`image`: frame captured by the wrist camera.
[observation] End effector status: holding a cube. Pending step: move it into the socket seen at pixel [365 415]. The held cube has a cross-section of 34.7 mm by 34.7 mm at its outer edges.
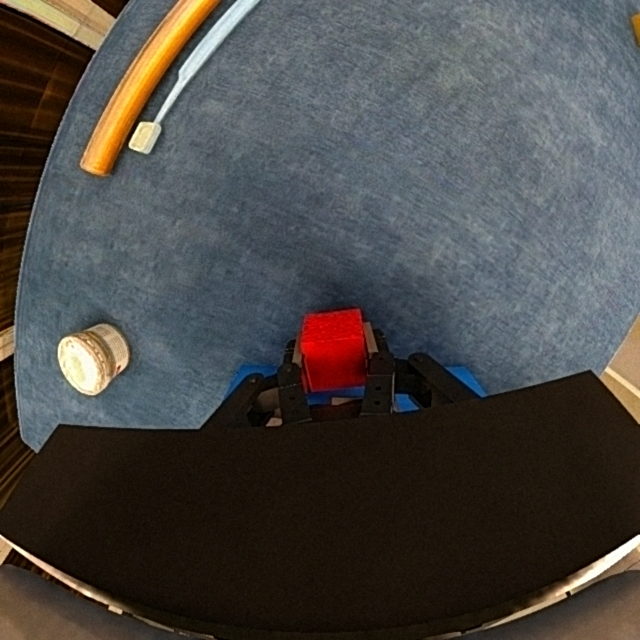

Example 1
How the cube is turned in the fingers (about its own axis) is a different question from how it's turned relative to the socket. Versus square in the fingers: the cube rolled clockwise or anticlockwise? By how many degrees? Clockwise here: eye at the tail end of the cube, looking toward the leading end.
Clockwise, 2°
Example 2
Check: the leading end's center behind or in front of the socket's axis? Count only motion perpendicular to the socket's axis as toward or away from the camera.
Behind
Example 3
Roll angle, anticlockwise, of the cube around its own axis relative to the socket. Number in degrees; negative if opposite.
-1
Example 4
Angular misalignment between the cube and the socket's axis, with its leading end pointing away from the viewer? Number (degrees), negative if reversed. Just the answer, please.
9
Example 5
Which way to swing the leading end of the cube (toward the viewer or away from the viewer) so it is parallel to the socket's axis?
Toward
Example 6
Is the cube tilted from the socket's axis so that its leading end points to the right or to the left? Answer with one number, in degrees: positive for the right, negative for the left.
8
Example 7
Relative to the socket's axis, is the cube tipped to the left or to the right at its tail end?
Left
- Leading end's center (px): (339, 371)
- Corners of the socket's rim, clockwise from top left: (332, 397), (392, 397), (403, 436), (332, 437)
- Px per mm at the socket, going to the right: 1.7
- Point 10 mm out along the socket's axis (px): (366, 402)
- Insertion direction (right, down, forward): [-0.01, 0.94, 0.34]
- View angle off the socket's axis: 53°
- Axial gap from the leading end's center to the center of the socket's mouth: 0.0167 m
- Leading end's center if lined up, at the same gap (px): (367, 392)
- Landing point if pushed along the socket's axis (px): (338, 393)
